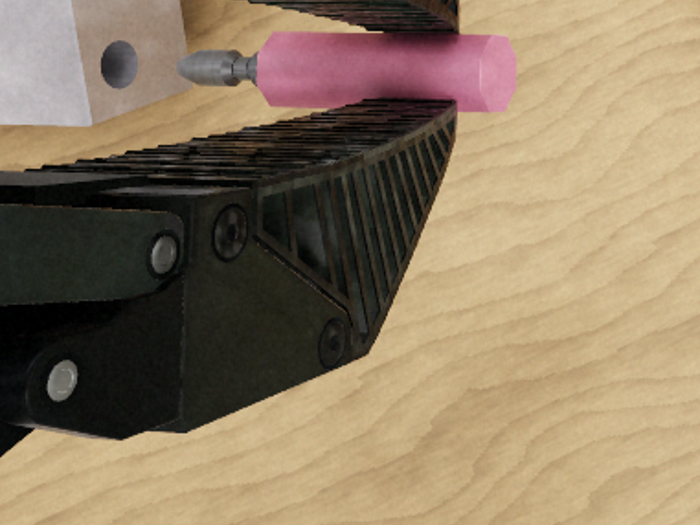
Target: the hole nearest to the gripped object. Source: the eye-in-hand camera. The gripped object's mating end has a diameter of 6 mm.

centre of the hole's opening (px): (119, 64)
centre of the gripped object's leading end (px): (182, 67)
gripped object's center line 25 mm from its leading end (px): (319, 70)
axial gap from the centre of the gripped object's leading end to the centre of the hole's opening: 15.2 mm
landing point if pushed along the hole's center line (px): (101, 66)
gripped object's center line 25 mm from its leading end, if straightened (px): (319, 68)
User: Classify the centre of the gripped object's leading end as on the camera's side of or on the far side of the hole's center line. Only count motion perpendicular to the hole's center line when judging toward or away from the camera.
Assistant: camera's side
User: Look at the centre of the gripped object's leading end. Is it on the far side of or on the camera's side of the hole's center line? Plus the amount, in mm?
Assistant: 3.8 mm to the camera's side
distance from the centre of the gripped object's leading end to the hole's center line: 3.8 mm
